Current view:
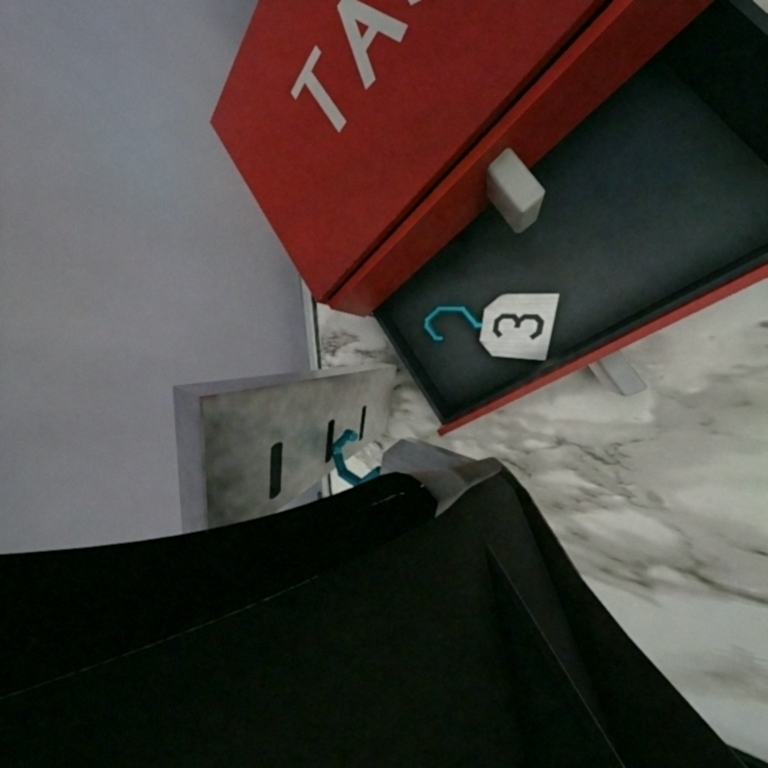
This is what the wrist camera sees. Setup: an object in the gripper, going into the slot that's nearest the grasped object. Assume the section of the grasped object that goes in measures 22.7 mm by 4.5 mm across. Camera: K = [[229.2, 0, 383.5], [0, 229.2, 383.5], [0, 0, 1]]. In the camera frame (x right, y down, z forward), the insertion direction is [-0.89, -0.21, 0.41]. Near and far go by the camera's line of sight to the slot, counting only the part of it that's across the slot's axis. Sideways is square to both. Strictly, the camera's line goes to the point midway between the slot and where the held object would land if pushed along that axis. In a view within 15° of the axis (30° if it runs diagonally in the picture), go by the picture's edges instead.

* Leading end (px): [335, 447]
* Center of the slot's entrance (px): [329, 441]
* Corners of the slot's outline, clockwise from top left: [328, 421], [335, 418], [331, 459], [324, 464]
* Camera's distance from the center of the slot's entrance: 12.3 cm
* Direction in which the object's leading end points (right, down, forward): [-0.69, -0.10, 0.72]
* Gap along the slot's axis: 4.5 mm
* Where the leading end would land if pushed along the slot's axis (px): [327, 444]
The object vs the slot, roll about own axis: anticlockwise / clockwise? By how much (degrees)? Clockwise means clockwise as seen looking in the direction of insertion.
Clockwise, 9.9°
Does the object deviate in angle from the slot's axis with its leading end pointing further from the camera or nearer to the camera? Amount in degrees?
Further, 21.6°
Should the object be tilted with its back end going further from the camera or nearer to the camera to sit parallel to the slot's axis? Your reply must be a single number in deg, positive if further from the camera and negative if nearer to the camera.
21.6
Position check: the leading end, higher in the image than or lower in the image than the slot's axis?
Lower
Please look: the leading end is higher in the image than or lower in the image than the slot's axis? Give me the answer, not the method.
Lower
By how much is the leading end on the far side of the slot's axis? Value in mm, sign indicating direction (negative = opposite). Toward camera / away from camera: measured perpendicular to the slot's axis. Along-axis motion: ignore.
-0.5
